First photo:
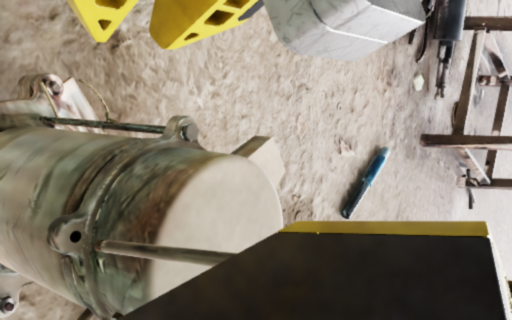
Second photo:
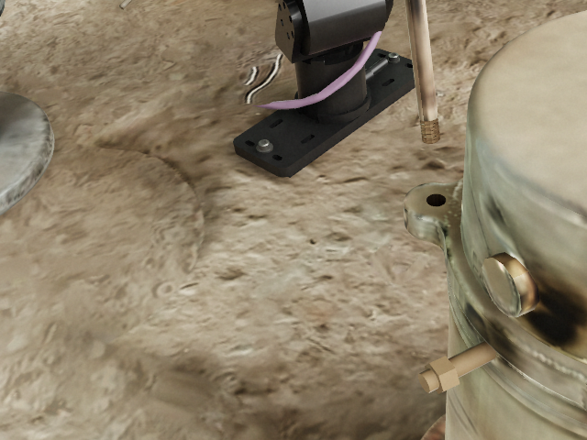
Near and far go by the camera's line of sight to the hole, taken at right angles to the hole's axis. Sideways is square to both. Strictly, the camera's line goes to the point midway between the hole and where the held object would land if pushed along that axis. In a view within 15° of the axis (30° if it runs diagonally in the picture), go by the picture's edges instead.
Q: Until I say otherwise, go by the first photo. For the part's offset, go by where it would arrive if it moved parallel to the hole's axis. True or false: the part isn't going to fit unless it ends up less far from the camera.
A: False
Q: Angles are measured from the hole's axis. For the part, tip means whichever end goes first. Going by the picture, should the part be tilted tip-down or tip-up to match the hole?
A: tip-up
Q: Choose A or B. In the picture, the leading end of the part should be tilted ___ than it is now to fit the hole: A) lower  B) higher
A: B
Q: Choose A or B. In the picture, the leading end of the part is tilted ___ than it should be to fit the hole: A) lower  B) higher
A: A
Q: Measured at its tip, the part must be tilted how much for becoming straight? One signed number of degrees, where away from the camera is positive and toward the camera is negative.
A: -11°
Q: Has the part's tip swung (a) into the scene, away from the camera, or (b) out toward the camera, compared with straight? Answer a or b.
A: a
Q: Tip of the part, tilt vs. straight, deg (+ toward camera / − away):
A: -11°
